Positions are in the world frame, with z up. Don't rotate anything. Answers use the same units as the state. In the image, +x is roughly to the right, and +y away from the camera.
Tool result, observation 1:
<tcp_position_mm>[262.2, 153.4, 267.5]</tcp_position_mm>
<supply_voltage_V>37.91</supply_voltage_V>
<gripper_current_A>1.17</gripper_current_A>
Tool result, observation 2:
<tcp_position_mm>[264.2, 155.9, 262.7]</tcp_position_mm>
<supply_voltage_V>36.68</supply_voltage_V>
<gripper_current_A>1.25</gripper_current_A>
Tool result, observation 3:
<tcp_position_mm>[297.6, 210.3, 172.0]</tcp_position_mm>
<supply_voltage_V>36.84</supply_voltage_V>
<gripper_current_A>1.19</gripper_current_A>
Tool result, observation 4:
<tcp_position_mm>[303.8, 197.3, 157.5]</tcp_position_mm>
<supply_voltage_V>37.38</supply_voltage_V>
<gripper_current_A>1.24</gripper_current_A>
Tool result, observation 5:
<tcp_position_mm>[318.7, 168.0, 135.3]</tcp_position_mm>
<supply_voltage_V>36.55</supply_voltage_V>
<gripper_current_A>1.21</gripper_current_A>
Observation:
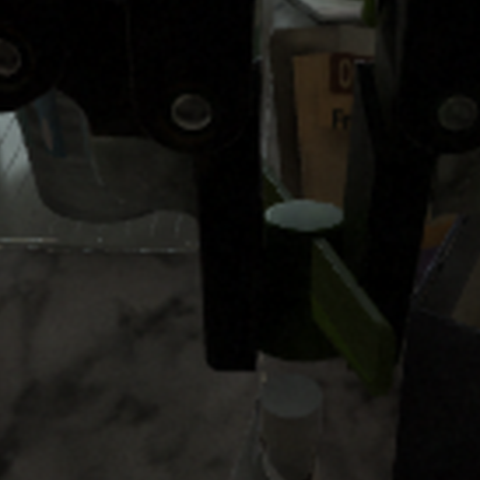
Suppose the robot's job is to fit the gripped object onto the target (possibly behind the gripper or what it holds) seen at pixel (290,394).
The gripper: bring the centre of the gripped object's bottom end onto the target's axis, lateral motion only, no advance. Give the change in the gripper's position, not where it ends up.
[-1.6, -0.5, 0.0]
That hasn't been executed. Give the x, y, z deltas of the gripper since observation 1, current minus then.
[56.5, 14.6, -132.2]
